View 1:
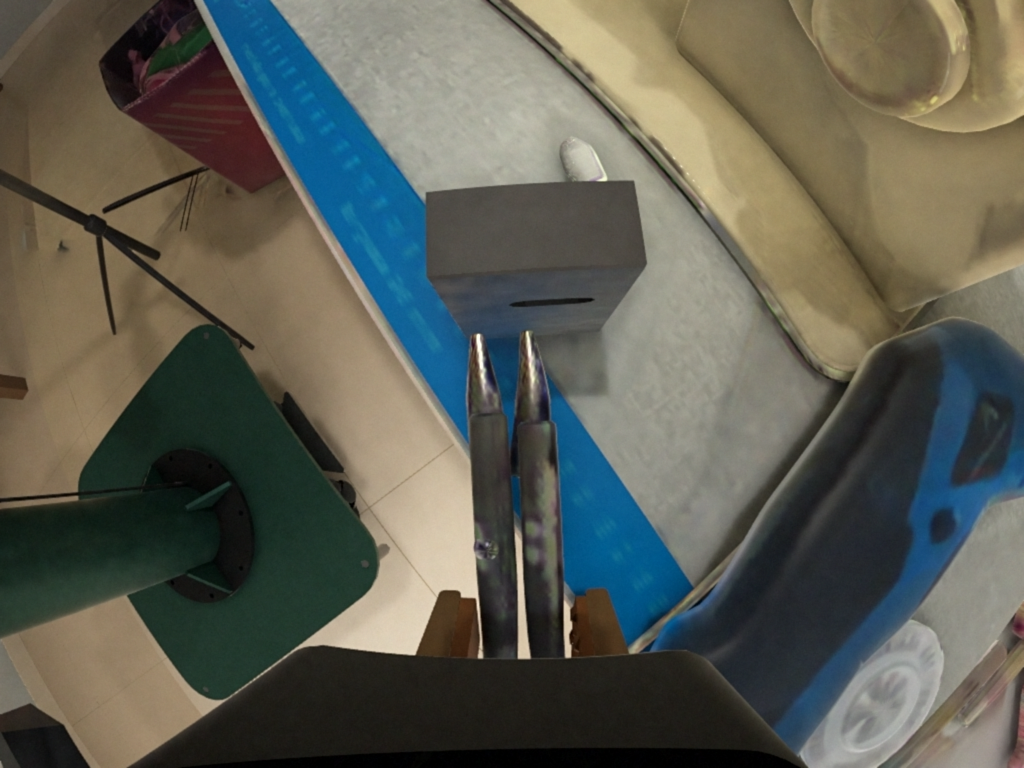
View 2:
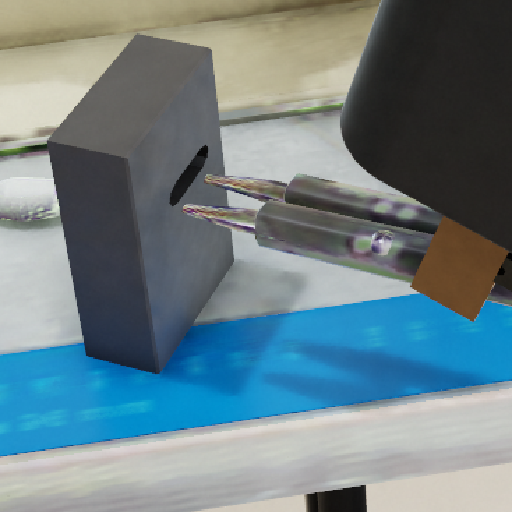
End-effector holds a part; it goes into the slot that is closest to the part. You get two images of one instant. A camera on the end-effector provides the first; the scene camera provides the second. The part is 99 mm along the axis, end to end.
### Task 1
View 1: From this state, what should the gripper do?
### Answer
Shift the part 10.6 mm right and 5.6 mm away from the camera. Then slide it straight in.
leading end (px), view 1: (502, 331)
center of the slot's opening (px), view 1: (552, 302)
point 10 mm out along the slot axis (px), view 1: (555, 348)
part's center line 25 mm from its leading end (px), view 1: (509, 458)
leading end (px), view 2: (194, 192)
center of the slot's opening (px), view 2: (189, 175)
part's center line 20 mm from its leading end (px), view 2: (287, 214)
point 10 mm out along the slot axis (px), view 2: (233, 185)
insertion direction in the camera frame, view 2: [-0.92, -0.21, 0.32]
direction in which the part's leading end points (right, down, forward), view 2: [-0.92, -0.22, 0.32]
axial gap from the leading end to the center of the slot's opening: 6.8 mm
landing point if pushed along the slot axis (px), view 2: (163, 185)
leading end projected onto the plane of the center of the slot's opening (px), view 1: (500, 298)
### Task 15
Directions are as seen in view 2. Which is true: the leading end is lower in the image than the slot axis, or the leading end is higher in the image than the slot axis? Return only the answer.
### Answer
lower
